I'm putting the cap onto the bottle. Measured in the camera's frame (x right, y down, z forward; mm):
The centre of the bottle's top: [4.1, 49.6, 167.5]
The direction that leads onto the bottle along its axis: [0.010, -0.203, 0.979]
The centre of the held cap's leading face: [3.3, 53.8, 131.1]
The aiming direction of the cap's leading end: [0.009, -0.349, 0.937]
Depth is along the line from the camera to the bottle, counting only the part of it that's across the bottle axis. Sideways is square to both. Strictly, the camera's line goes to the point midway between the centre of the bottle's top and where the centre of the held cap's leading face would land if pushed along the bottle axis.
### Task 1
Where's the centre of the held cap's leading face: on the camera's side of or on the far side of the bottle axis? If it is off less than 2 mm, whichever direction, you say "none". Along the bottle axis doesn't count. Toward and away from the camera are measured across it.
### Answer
camera's side

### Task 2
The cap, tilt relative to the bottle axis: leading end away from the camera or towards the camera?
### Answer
towards

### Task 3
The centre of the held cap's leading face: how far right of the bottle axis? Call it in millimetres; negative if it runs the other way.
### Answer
-0.4
